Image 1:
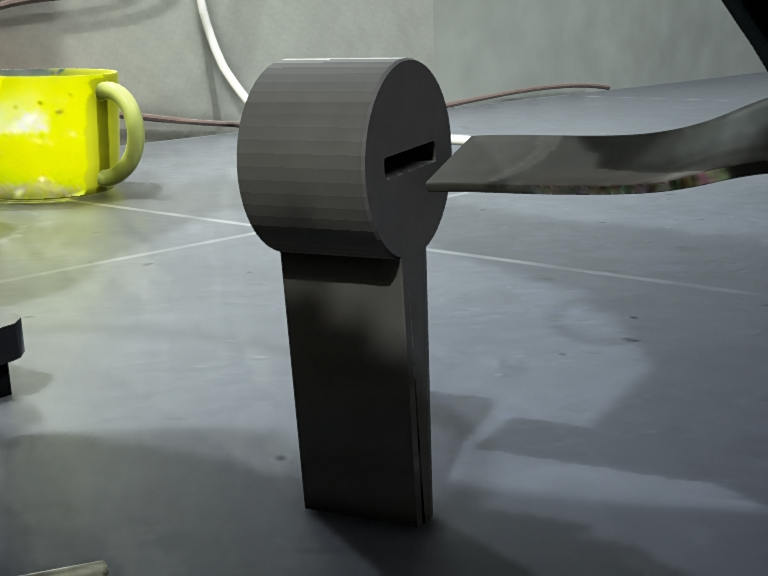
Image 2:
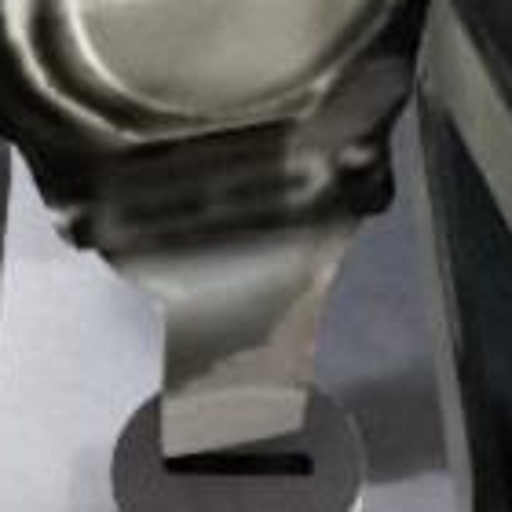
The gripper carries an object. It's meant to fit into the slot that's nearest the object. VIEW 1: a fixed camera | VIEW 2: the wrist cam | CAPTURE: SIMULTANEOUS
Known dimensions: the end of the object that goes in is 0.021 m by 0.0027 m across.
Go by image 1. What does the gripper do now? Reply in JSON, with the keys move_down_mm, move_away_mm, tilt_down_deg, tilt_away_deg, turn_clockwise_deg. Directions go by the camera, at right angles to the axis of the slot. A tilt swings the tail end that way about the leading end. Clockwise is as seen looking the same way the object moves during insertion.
{"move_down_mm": -0.4, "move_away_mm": -0.5, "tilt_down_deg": 0, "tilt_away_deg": 0, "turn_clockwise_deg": 17}
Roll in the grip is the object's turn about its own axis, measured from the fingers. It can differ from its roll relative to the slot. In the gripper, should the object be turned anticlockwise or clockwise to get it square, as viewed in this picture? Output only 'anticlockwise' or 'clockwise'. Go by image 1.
clockwise
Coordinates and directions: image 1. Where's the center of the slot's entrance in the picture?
(411, 159)
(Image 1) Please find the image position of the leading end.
(447, 163)
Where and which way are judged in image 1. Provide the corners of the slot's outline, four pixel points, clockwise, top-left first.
(383, 158), (435, 139), (436, 161), (385, 181)
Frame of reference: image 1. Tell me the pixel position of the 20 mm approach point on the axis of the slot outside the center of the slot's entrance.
(509, 162)
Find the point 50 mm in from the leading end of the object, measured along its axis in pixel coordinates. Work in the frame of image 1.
(714, 169)
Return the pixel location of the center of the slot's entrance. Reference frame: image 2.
(237, 464)
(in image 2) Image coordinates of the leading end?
(233, 440)
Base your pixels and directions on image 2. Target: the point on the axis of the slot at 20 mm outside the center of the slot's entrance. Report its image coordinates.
(233, 404)
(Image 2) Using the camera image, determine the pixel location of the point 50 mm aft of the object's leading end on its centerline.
(219, 248)
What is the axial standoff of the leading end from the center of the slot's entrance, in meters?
0.007 m
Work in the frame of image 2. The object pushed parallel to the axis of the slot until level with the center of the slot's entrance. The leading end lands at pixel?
(234, 461)
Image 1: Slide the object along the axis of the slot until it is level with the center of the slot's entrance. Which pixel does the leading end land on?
(412, 162)
